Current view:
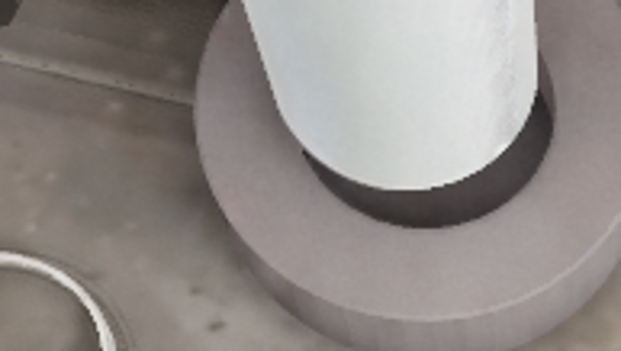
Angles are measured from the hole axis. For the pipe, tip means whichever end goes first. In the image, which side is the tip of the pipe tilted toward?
Right
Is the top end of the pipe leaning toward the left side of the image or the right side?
Left side
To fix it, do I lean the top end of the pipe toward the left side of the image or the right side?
Right side
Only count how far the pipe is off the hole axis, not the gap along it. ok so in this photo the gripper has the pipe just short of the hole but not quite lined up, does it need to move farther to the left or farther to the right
farther to the right
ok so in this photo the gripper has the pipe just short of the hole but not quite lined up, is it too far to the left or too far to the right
too far to the left
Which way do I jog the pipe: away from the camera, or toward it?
toward
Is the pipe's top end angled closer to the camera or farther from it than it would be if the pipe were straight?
It's angled farther from the camera.
